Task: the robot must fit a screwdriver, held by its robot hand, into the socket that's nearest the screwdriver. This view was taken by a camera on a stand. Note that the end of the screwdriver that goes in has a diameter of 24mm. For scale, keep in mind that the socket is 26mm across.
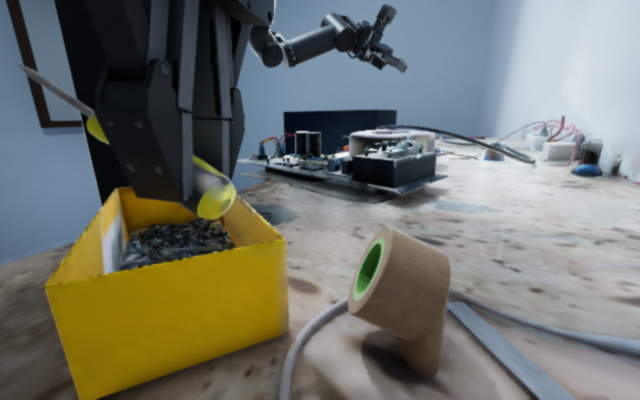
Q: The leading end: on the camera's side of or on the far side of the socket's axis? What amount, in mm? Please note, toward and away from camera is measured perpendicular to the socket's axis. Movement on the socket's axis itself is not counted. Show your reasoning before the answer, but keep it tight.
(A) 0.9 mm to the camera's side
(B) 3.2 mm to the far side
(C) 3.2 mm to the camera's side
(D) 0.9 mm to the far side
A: Leading end at (225, 205), socket at (368, 268)
Gap along the axis ≈ 75.5 mm
Pushed straight in, it lands at (365, 271)
Its miss has a component of 1.7 px away from the camera
Scale that way ≈ 0.53 px/mm
Offset = 1.7 / 0.53 = 3.2 mm
Answer: B
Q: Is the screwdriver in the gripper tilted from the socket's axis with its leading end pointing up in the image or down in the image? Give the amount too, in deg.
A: Down, 9°
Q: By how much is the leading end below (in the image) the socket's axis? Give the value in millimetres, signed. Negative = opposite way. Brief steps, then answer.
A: Leading end at (225, 205), socket at (368, 268)
Gap along the axis ≈ 75.5 mm
Pushed straight in, it lands at (365, 271)
Its miss has a component of 3.9 px down in the image
Scale that way ≈ 2.08 px/mm
Offset = 3.9 / 2.08 = 1.9 mm
Answer: 1.9
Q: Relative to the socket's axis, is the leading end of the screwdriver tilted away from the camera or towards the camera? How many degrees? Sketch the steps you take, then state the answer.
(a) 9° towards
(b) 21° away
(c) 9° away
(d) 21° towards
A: If it were straight, the screwdriver would be seen about 105° from end-on
It's seen about 114° from end-on
Its rear end leans 114 - 105 = 9° away from the camera, so its leading end points towards the camera
Answer: a
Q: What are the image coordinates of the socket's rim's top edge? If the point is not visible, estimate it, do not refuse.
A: (378, 243)
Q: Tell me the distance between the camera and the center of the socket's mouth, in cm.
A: 14.5 cm
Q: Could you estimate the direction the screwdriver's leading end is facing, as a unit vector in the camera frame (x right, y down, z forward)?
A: [0.83, 0.53, -0.16]
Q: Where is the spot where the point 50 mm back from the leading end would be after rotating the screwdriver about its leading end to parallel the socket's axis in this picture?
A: (131, 161)
